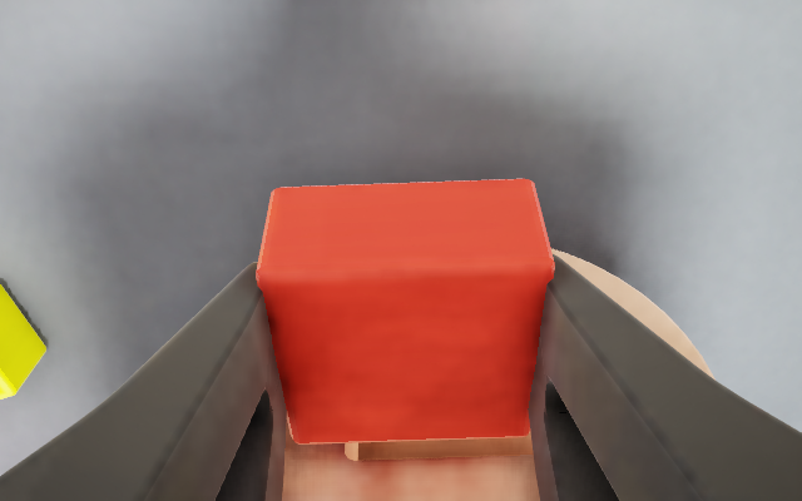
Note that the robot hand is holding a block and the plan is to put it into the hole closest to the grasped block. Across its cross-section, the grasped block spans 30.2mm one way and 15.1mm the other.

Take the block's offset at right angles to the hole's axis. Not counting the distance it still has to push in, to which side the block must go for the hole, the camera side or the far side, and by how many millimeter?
To the far side, 3.0 mm.
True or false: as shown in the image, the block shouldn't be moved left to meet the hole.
True
